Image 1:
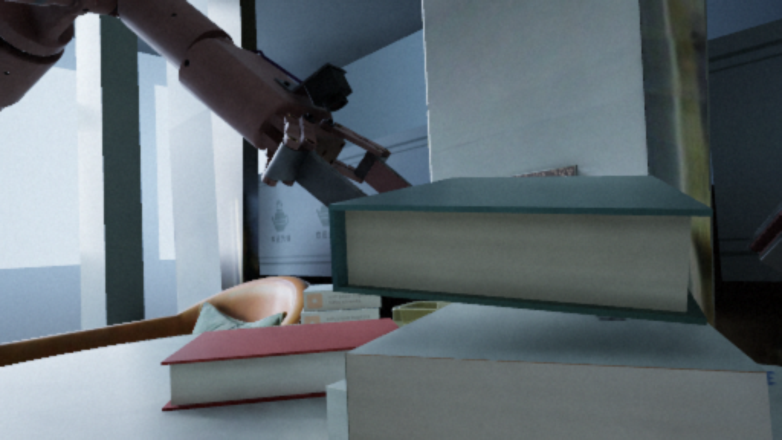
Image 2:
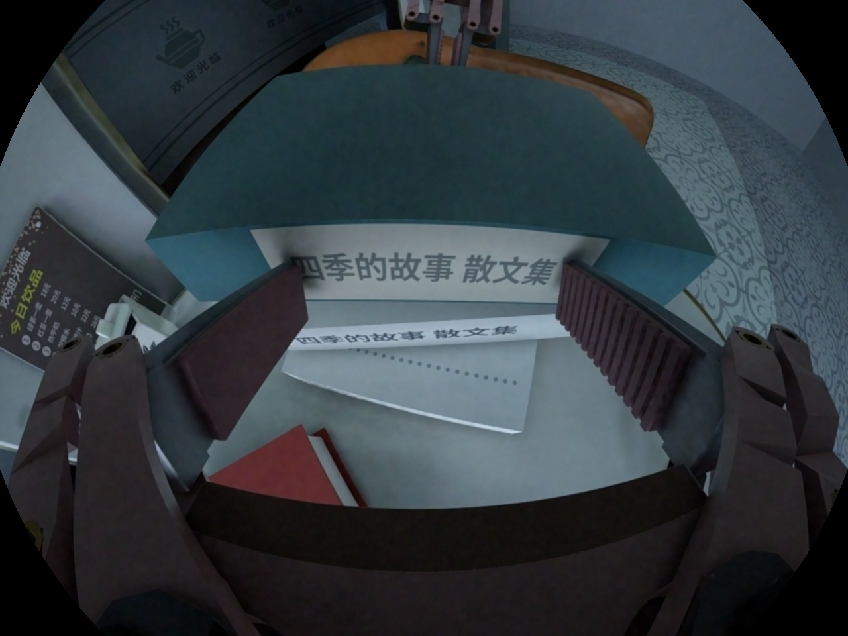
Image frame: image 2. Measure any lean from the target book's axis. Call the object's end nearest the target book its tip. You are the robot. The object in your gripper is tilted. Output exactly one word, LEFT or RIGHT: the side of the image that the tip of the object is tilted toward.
LEFT
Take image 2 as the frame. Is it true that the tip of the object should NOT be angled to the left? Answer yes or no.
yes
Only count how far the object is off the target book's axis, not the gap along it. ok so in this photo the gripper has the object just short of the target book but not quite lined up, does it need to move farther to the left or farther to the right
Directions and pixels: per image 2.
farther to the right
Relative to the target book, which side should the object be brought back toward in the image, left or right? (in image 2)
Right
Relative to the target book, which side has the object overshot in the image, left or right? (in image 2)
Left
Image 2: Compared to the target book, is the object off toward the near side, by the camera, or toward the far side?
Toward the near side, 11.6 mm.
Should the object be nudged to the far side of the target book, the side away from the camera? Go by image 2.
Yes
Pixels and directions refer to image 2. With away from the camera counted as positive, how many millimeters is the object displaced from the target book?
-11.6 mm
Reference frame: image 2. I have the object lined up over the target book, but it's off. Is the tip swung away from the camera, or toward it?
Toward the camera.
